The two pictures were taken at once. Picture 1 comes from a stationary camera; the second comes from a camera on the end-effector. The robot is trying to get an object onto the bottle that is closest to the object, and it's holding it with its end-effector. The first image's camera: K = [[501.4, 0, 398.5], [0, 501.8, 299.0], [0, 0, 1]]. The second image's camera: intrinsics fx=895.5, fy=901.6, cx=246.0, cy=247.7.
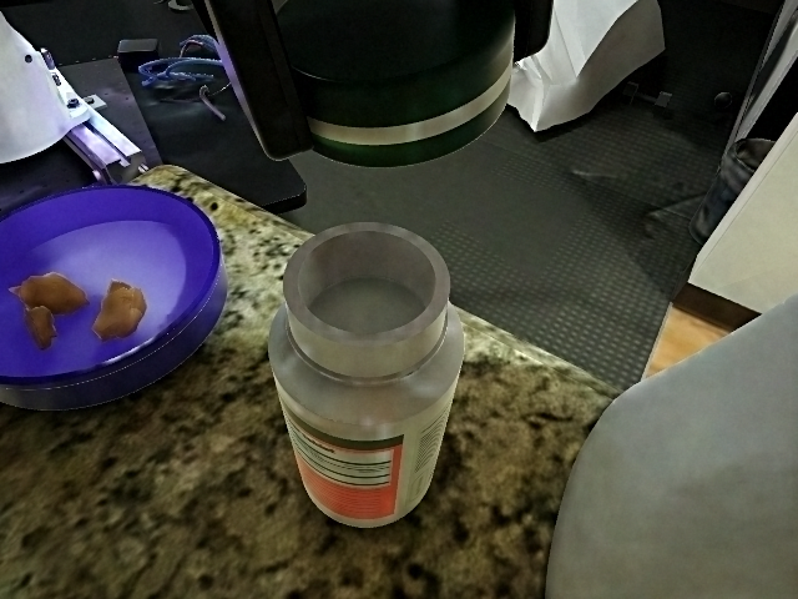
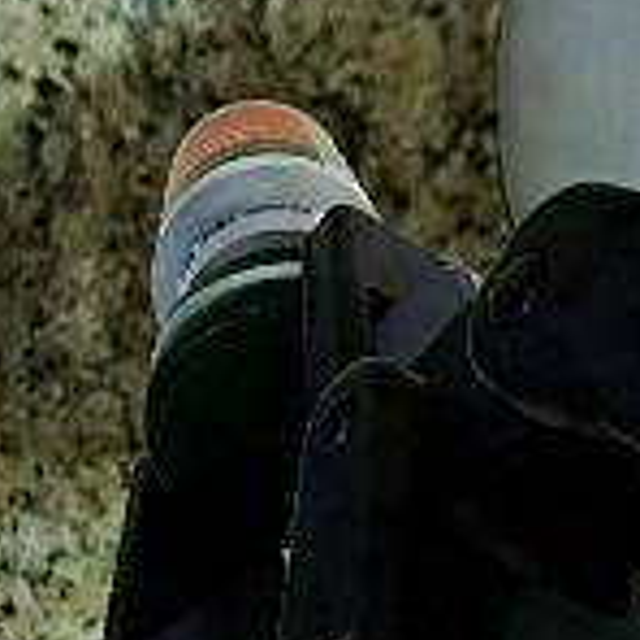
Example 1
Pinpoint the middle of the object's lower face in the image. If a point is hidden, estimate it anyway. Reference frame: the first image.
(396, 91)

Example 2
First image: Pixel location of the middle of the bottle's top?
(367, 277)

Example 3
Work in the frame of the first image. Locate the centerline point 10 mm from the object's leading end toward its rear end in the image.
(389, 36)

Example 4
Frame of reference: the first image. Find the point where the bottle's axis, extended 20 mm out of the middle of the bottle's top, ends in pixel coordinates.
(367, 208)

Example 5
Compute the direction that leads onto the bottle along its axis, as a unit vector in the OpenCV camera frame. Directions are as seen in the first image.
[-0.05, 0.64, 0.77]

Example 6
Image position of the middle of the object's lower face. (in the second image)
(298, 372)

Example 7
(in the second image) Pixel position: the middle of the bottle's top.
(282, 328)

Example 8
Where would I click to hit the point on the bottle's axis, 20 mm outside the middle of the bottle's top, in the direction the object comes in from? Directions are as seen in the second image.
(291, 378)

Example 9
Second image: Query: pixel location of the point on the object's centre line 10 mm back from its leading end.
(298, 419)

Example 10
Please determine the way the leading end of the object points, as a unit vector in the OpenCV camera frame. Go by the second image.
[0.04, -0.48, 0.87]

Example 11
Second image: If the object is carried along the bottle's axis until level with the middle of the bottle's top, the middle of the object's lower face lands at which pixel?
(278, 273)

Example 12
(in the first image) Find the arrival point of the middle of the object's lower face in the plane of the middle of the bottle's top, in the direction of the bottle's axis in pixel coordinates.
(389, 249)

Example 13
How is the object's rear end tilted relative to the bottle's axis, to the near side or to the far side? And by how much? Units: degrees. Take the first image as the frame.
6.5 degrees to the near side

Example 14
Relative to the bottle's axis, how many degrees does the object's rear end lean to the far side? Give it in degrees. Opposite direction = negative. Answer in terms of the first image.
-6.5

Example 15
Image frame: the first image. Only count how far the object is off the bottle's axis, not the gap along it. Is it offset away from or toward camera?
Away

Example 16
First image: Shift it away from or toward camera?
Toward

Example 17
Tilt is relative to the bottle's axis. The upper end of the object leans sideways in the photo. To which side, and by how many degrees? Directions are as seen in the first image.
Left, 9.3°

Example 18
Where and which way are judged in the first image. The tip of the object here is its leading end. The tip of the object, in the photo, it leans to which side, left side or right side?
right

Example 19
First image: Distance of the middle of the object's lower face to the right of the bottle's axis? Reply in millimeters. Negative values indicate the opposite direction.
4.9

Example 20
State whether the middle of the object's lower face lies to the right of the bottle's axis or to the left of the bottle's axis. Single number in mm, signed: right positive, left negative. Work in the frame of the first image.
4.9

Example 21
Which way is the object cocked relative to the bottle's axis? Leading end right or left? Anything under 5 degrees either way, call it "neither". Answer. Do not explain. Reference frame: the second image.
right
